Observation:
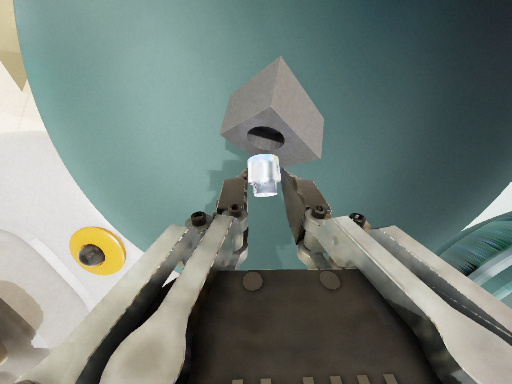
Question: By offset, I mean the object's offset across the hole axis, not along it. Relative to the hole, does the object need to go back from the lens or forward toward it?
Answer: Forward toward the lens, 3.1 mm.
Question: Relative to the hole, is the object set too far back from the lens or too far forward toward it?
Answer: Too far back from the lens, 3.1 mm.
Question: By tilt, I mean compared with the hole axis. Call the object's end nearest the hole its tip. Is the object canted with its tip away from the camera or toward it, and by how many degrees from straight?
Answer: Tip toward the camera, 6°
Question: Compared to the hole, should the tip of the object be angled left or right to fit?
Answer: Right.
